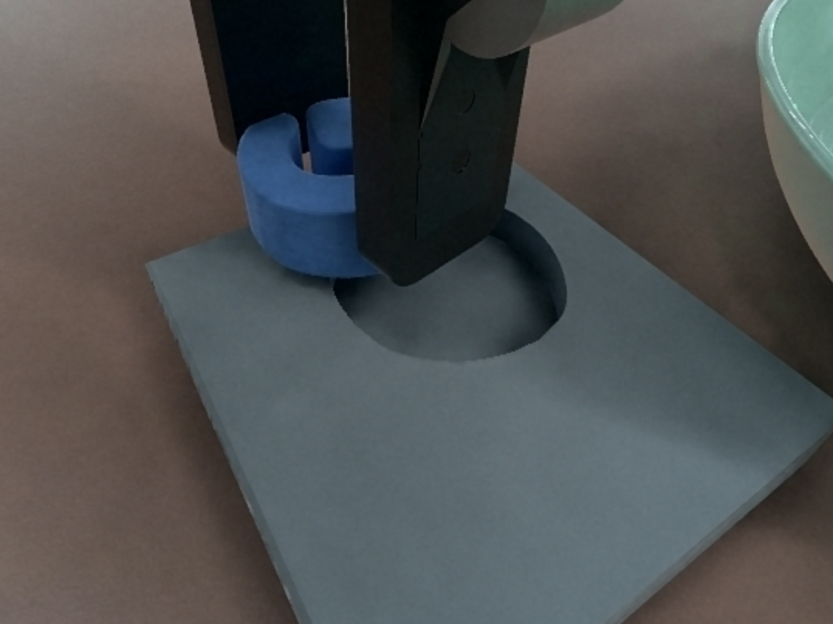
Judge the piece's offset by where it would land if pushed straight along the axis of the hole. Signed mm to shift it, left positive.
-14.9 mm

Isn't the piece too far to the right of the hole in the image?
No

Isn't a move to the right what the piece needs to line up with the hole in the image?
Yes

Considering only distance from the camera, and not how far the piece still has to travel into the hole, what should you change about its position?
Move it closer to the camera
